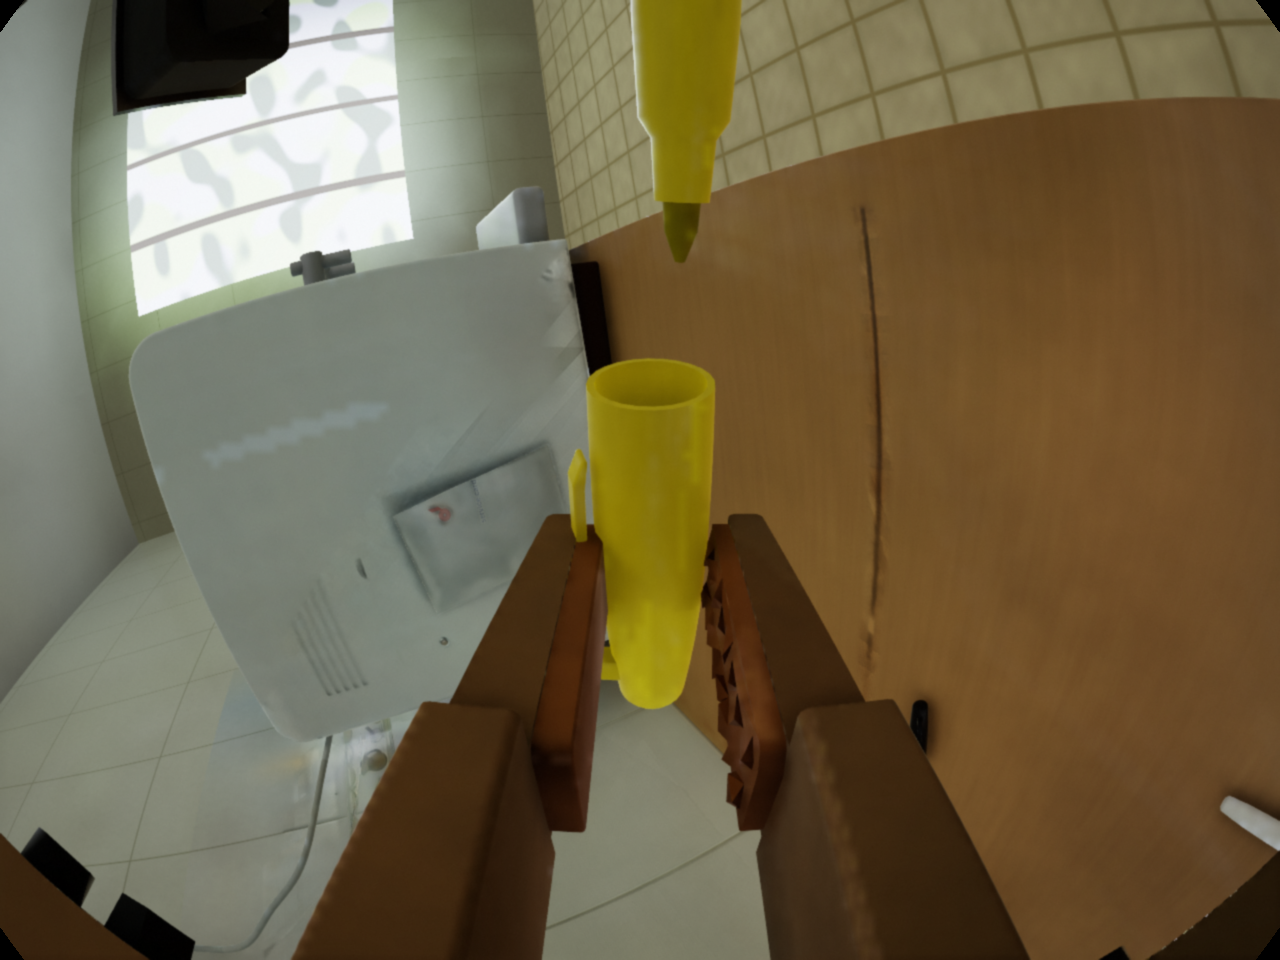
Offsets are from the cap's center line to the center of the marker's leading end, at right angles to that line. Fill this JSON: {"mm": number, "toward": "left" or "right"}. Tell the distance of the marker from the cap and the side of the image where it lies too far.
{"mm": 2.9, "toward": "right"}
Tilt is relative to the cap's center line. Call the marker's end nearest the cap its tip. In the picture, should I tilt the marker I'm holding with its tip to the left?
No
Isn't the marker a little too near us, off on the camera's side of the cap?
No
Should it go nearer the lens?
Yes
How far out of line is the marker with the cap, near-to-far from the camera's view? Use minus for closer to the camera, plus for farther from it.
+1.6 mm
